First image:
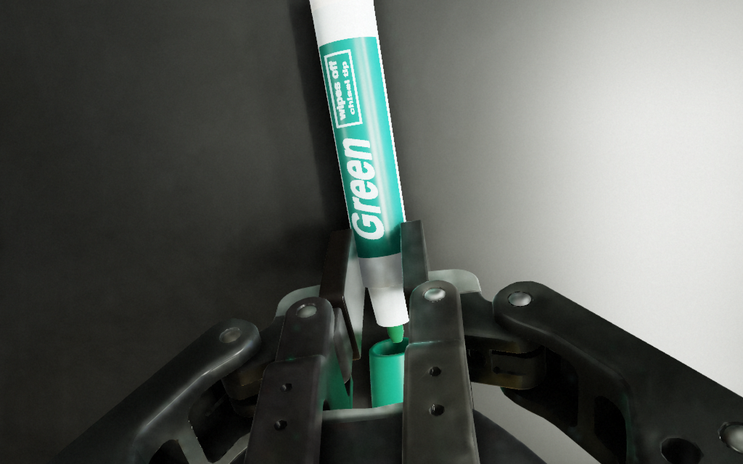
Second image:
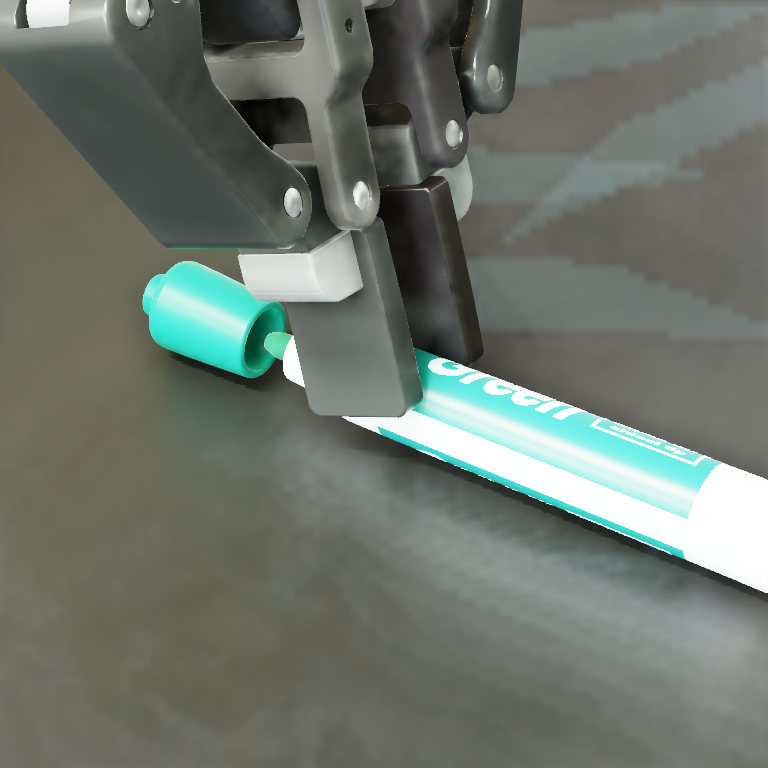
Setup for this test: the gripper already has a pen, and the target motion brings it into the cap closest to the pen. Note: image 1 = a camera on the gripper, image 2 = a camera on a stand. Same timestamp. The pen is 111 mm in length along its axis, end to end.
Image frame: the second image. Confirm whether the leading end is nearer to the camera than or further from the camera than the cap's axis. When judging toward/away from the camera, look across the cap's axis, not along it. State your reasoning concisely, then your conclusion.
The second image: leading end at [268, 340], cap at [263, 339]
The first image: leading end at [397, 341], cap at [393, 346]
Let g be the gap along the axis, d the offset away from the second image's camera, and s the offset downward in the second image
s ≈ -0.2 mm
In the second image it looks 0.8 mm out along the axis: 0.87 g + 0.49 d = 0.8
In the first image it looks 1.7 mm across the axis (right is positive): -0.75 d + 0.66 s = 1.7
Solving: g = 2.3 mm, d = -2.4 mm
Final answer: nearer

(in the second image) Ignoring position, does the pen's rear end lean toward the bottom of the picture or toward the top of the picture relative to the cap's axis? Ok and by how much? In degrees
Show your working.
Leading end at [268, 340]
50 mm back along its center line: [489, 426]
If it were straight, that would be at [489, 423]
The difference has a component of 3.3 px toward the bottom of the picture
At about 5.4 px/mm, that's 3.3 / 5.4 = 0.6 mm
Its rear end leans asin(0.6 / 50) = 1° that way, so its leading end points toward the top of the picture
Final answer: 1° down
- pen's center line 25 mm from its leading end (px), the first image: [385, 267]
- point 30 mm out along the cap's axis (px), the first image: [378, 259]
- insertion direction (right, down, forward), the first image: [0.16, 0.97, 0.17]
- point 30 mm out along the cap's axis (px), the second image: [393, 388]
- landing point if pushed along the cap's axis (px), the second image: [258, 336]
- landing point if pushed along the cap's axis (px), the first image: [398, 348]

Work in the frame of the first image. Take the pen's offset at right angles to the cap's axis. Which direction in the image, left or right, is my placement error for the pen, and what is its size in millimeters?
Right, 1.7 mm

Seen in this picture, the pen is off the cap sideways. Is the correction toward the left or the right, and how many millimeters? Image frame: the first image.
Toward the left, 1.7 mm
